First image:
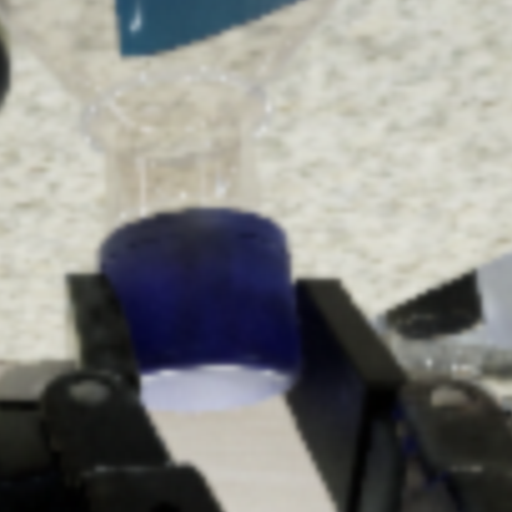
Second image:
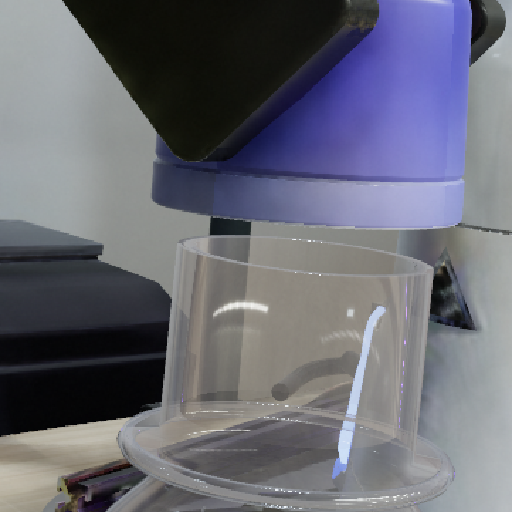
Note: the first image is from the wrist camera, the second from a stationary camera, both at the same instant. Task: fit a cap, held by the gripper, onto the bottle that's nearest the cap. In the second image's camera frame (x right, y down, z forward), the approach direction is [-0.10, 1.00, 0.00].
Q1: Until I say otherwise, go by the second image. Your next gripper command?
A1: It's lined up and straight, so push it straight on.
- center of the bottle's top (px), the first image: (184, 225)
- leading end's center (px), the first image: (190, 248)
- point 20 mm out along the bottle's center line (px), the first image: (195, 344)
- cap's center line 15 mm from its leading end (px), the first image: (199, 337)
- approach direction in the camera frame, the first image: [-0.01, -0.92, 0.39]
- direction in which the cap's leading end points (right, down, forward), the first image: [-0.01, -0.91, 0.42]
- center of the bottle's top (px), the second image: (305, 255)
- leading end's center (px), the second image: (305, 210)
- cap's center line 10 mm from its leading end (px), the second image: (312, 109)
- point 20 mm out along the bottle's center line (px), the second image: (325, 51)
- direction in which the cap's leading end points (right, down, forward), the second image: [-0.07, 1.00, -0.01]
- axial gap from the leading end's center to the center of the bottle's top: 4 mm
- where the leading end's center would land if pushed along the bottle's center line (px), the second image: (301, 253)
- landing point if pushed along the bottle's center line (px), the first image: (188, 224)
